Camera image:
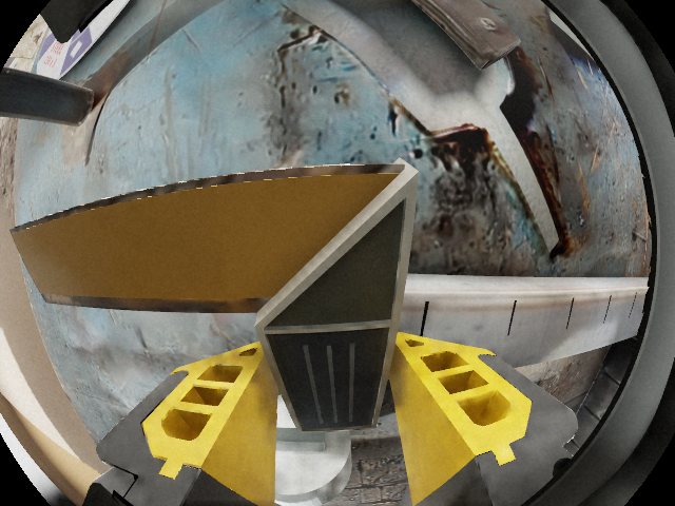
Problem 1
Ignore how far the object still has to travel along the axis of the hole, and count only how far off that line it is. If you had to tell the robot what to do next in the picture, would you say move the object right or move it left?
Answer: I'd say move it left.

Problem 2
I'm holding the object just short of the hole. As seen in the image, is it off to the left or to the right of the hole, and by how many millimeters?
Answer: To the right, 29 mm

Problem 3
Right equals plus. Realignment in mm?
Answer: -29 mm

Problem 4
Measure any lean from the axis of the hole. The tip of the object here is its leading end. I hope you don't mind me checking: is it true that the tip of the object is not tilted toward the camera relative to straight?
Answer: Yes

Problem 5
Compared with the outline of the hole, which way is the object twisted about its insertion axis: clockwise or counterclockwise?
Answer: It's twisted counterclockwise.
